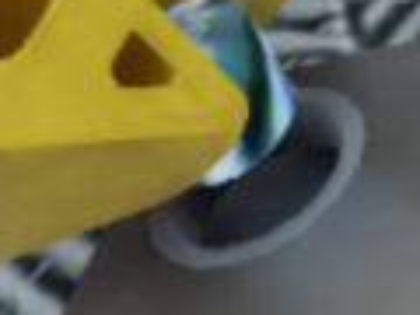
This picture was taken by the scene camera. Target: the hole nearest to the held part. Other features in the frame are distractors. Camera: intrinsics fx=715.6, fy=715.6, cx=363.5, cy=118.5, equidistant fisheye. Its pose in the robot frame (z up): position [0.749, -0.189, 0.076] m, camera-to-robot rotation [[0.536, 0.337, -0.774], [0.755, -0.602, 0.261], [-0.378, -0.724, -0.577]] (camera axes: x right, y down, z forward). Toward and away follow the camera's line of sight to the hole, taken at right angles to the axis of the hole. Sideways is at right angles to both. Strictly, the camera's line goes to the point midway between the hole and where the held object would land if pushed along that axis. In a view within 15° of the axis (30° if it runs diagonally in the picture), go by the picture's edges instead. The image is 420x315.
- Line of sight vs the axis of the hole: 56.0°
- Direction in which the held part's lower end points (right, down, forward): [0.37, 0.70, 0.61]
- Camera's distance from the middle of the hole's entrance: 8.3 cm
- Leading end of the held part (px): (228, 133)
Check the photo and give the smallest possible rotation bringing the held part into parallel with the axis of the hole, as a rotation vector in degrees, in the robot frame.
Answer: [-1, -2, 0]
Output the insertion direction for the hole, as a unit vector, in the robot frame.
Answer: [0.00, 0.00, -1.00]
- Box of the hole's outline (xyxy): [166, 101, 343, 248]
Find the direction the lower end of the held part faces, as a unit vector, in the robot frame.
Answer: [-0.04, 0.01, -1.00]
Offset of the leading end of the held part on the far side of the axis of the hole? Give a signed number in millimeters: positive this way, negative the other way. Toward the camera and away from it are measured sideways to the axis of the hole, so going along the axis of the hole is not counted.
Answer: 1.8
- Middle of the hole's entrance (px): (250, 169)
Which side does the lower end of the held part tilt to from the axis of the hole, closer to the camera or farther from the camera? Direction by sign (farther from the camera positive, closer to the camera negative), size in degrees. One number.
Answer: 2.1
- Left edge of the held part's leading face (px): (163, 177)
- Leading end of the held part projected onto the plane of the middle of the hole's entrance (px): (247, 161)
